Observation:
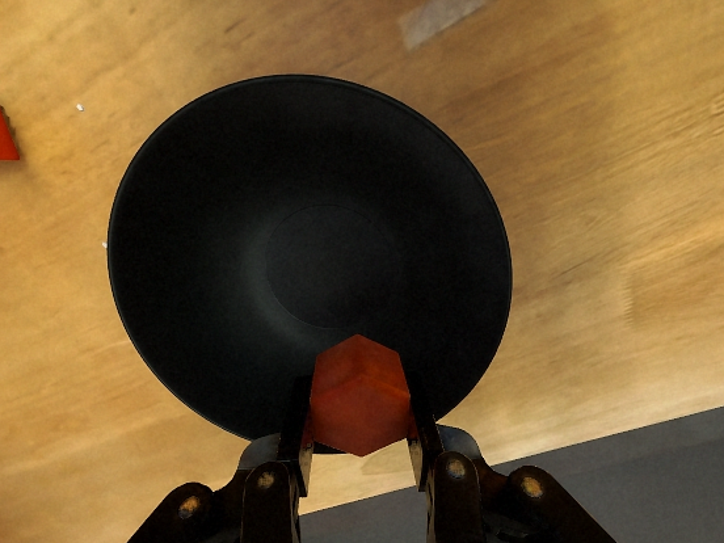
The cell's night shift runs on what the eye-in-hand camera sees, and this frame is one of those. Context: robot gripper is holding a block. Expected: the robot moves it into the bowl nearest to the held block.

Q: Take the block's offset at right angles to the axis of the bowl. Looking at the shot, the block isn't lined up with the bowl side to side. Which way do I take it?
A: Left

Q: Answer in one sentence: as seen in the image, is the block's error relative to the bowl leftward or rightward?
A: Its error is rightward.

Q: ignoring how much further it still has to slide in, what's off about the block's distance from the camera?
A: it's too far

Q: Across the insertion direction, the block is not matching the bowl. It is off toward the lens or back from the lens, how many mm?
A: Back from the lens, 19 mm.

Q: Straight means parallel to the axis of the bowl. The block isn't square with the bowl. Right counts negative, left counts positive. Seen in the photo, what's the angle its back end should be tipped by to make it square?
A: 4°
